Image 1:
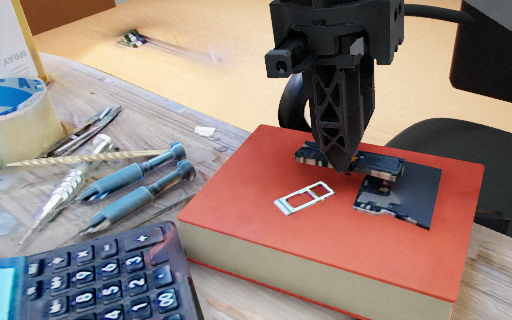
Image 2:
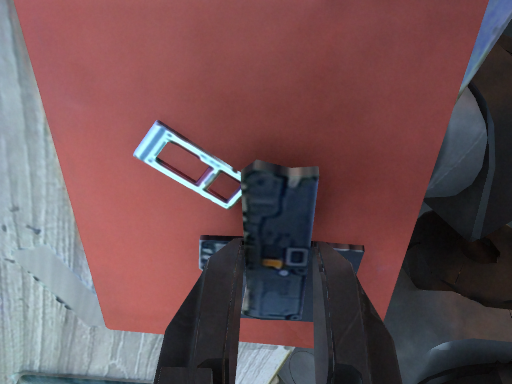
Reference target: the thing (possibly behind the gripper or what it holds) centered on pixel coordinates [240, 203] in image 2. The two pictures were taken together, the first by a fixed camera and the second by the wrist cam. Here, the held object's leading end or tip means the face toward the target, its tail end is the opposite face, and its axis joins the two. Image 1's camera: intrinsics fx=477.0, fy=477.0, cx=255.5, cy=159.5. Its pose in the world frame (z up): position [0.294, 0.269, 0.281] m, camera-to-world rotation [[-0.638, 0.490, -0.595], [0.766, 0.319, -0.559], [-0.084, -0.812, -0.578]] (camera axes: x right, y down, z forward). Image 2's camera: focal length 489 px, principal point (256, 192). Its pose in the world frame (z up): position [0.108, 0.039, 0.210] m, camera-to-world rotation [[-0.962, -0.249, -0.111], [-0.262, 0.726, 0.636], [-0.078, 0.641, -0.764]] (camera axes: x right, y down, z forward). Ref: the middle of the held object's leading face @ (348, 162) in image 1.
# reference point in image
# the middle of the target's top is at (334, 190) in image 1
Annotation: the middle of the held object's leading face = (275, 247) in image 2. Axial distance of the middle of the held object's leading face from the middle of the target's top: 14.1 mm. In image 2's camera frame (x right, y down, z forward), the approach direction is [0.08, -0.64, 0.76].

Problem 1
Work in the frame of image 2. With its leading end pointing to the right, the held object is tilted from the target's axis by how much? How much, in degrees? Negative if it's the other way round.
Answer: -1

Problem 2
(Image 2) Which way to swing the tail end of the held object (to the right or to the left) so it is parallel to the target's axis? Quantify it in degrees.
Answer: Left, 1°

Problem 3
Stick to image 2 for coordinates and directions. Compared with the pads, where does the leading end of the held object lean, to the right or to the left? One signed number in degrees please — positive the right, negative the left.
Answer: 0

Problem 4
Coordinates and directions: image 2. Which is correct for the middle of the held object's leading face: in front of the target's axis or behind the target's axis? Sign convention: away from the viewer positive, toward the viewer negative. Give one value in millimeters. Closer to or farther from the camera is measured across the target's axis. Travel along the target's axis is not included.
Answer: 3.9

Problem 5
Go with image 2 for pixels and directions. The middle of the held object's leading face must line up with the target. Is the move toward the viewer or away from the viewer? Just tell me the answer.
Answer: Toward

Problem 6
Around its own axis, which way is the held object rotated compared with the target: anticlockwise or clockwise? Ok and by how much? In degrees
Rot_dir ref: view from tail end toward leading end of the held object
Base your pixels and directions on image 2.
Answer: Anticlockwise, 1°
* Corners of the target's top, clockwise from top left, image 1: (259, 122), (485, 164), (459, 302), (174, 217)
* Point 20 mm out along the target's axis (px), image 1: (334, 164)
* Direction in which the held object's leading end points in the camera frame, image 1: [0.07, 0.82, 0.56]
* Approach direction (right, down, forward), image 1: [0.08, 0.81, 0.58]
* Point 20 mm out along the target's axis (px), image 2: (233, 248)
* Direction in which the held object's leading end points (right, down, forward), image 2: [0.05, -0.64, 0.76]
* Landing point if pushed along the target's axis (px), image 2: (277, 216)
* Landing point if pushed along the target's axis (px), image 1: (347, 180)
